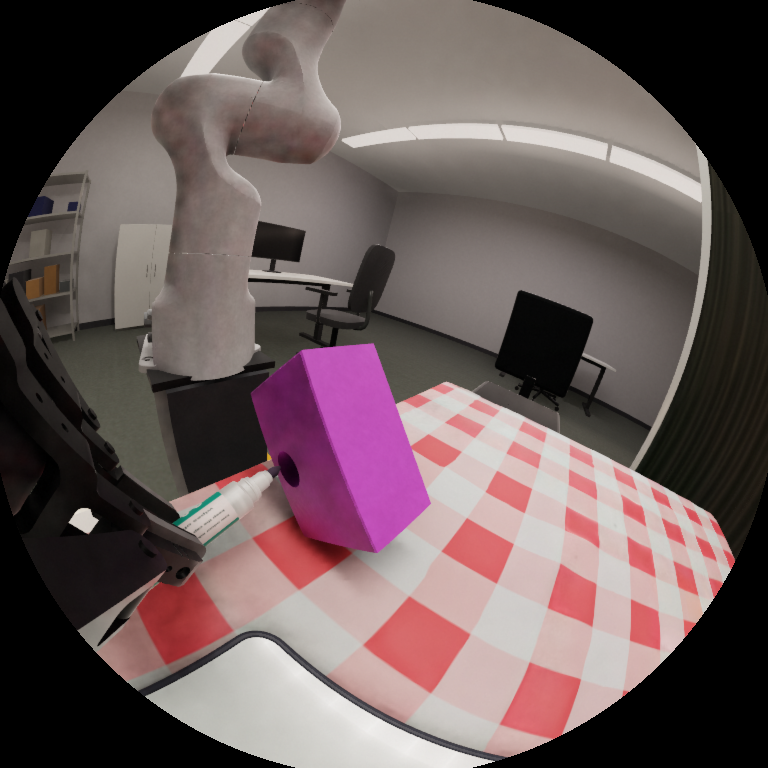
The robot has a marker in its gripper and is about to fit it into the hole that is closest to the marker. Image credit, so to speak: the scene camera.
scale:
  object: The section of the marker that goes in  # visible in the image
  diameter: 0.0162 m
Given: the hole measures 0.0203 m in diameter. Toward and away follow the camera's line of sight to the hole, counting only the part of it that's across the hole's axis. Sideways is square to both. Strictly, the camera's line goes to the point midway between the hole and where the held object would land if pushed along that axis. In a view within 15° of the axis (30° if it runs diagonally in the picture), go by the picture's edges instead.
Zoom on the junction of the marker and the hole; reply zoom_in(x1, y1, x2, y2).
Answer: zoom_in(140, 380, 340, 580)
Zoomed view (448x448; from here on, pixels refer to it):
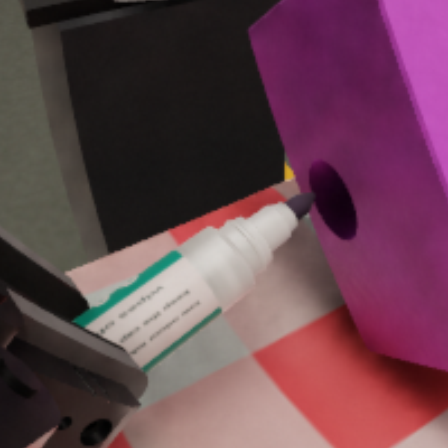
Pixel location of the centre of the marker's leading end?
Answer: (314, 194)
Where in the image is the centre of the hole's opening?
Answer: (331, 200)
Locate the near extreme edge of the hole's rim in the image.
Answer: (349, 193)
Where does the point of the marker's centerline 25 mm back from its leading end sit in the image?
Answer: (234, 254)
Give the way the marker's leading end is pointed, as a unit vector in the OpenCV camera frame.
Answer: [0.47, -0.34, 0.81]
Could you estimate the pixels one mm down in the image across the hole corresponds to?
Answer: 4.3
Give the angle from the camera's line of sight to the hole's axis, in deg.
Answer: 65
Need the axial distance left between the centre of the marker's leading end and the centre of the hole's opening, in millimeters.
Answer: 2.8
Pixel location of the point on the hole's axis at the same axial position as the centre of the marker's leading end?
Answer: (322, 204)
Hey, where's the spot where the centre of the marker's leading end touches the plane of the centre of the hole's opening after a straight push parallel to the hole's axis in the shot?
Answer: (323, 190)
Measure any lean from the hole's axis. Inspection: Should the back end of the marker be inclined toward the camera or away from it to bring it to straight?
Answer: The back end should be inclined 3° away from the camera.
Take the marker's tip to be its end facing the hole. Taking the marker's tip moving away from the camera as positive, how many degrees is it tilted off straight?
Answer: 3°
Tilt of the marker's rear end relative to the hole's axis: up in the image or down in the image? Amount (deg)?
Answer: 13 deg down
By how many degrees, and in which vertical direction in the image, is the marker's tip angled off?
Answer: 13° up
